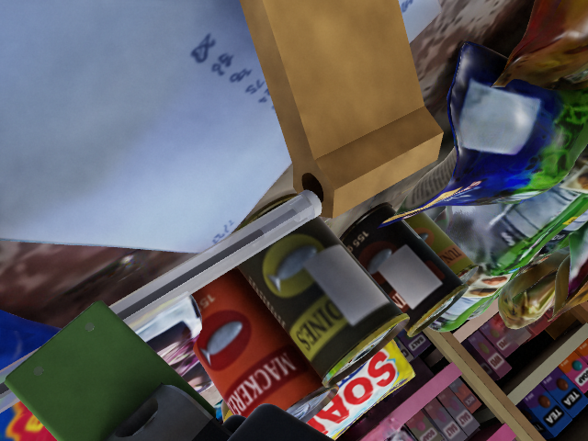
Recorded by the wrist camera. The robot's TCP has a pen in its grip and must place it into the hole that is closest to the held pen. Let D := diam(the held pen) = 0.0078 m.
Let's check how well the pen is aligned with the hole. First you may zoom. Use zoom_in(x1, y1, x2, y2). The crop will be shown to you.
zoom_in(210, 110, 350, 250)
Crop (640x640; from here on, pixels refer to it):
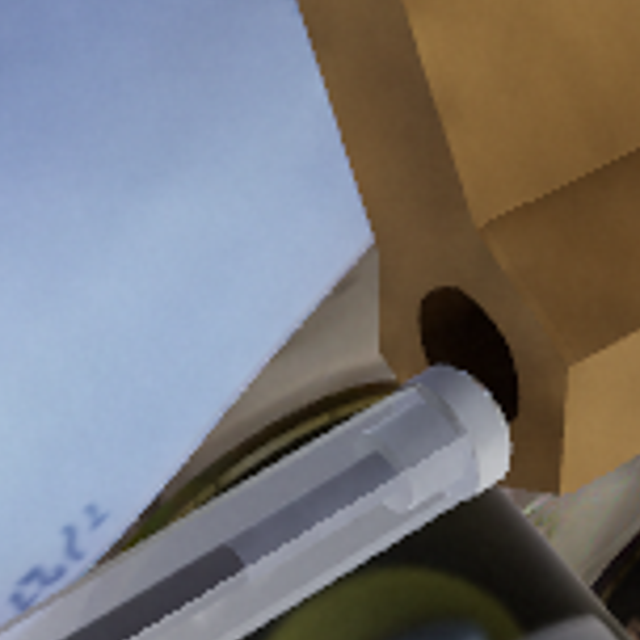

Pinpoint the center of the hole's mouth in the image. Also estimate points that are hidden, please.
(468, 358)

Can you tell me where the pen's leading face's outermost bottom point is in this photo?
(507, 475)

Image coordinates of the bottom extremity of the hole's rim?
(505, 429)

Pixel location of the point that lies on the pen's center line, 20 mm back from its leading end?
(204, 581)

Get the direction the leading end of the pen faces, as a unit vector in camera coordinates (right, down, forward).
[0.76, -0.47, 0.44]

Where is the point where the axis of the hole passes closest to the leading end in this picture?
(434, 376)

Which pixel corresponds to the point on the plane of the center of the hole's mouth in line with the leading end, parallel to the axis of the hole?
(507, 400)

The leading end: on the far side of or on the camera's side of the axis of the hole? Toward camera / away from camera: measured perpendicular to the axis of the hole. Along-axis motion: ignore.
camera's side

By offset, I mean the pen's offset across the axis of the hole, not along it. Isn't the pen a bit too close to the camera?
Yes

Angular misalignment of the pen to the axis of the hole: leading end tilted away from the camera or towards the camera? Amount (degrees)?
towards, 1 deg

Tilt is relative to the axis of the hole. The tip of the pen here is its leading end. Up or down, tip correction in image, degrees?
Down 3°

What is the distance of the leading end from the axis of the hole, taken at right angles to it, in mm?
4 mm
